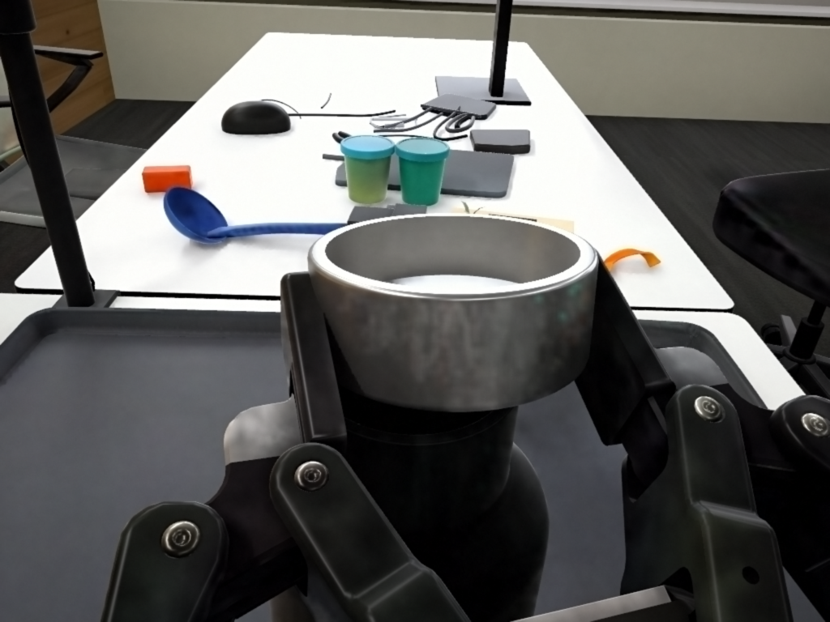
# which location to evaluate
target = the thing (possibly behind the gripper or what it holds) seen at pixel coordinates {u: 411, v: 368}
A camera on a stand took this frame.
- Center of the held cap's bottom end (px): [450, 347]
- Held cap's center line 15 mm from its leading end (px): [451, 279]
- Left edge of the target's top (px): [301, 361]
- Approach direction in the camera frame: [-0.04, 0.85, 0.52]
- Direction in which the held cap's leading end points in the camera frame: [0.00, 0.93, 0.37]
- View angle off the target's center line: 54 degrees
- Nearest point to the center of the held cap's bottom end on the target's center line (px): [413, 335]
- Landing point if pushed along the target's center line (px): [447, 380]
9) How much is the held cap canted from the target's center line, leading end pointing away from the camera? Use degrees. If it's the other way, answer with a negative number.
-10
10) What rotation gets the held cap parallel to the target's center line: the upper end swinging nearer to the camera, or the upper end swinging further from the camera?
Nearer
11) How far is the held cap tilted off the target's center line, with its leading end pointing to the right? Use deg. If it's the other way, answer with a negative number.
3
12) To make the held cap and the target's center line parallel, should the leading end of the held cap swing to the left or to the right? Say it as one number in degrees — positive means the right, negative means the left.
-3
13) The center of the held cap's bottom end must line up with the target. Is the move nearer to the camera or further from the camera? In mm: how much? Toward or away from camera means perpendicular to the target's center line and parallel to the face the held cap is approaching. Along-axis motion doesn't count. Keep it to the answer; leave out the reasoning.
3.4 mm further
